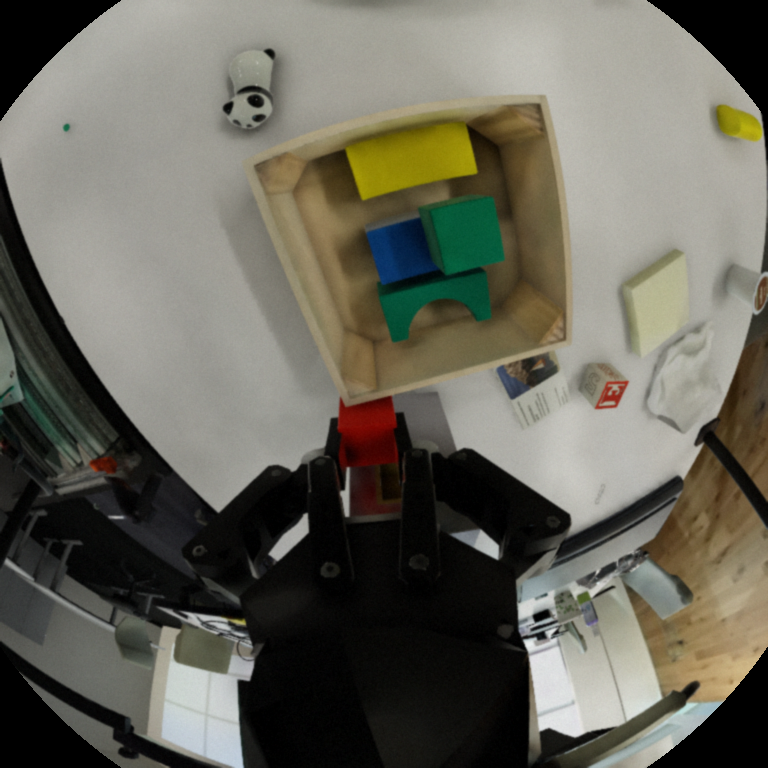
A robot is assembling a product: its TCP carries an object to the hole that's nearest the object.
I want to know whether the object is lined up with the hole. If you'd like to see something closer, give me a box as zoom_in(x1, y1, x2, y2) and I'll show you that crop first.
zoom_in(290, 370, 470, 550)
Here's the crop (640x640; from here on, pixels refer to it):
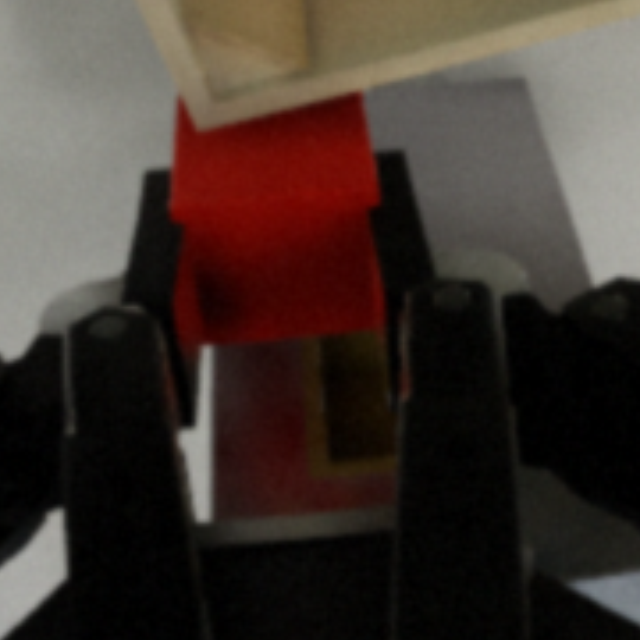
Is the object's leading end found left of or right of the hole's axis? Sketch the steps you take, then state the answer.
Leading end at (285, 276), hole at (411, 375)
Gap along the axis ≈ 13.9 mm
Pushed straight in, it lands at (292, 331)
Its miss has a component of 116.4 px left
Scale that way ≈ 5.94 px/mm
Offset = 116.4 / 5.94 = 19.6 mm
So: Left
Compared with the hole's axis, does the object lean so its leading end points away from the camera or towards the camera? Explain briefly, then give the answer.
If it were straight, the object would be seen about 44° from end-on
It's seen about 48° from end-on
Its back end leans 48 - 44 = 4° away from the camera, so its leading end points towards the camera
So: Towards
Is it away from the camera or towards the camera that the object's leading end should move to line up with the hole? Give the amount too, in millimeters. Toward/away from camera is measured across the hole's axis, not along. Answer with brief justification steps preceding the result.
Leading end at (285, 276), hole at (411, 375)
Gap along the axis ≈ 13.9 mm
Pushed straight in, it lands at (292, 331)
Its miss has a component of 51.8 px away from the camera
Scale that way ≈ 4.53 px/mm
Offset = 51.8 / 4.53 = 11.4 mm
So: 11.4 mm towards
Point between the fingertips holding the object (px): (279, 214)
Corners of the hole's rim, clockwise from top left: (314, 312), (487, 296), (519, 442), (326, 462)
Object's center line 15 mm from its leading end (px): (278, 205)
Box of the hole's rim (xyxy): [314, 296, 519, 462]
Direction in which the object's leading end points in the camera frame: [0.05, 0.86, 0.51]
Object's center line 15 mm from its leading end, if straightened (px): (277, 210)
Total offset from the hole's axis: 22.7 mm
